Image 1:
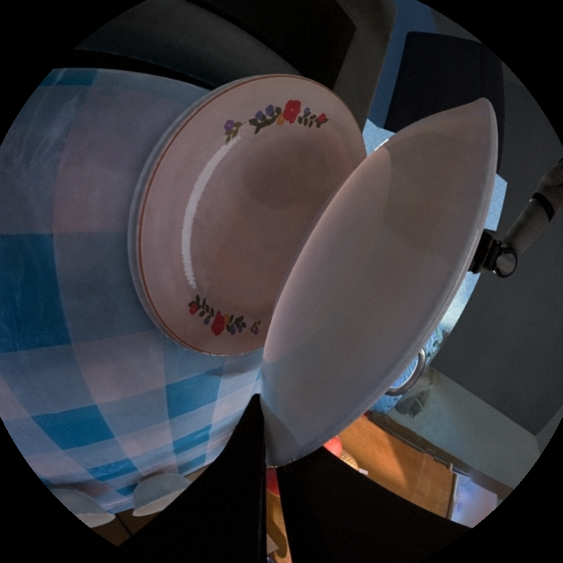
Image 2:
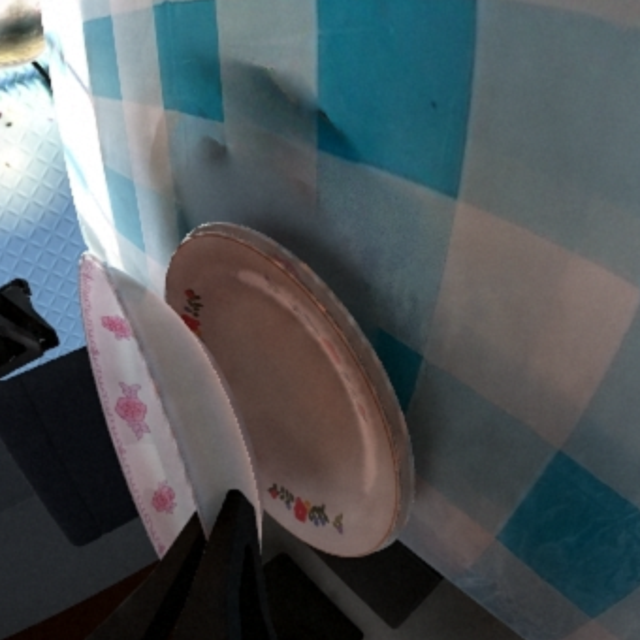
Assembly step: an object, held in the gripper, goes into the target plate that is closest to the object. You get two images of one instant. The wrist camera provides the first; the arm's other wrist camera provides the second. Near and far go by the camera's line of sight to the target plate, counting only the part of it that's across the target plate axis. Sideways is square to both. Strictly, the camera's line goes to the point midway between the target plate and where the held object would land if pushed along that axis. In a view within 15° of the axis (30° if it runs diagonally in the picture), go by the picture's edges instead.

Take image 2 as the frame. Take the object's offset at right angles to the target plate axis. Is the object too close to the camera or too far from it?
Too far
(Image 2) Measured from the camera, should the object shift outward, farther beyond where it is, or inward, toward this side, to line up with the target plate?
Inward
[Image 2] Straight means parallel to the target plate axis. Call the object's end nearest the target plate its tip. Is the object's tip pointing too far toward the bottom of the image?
Yes
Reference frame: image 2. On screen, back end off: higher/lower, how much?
Higher, 9.5°
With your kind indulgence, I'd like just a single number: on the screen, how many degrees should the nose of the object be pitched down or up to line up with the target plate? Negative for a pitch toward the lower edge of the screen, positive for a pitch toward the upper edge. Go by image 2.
+9.5°
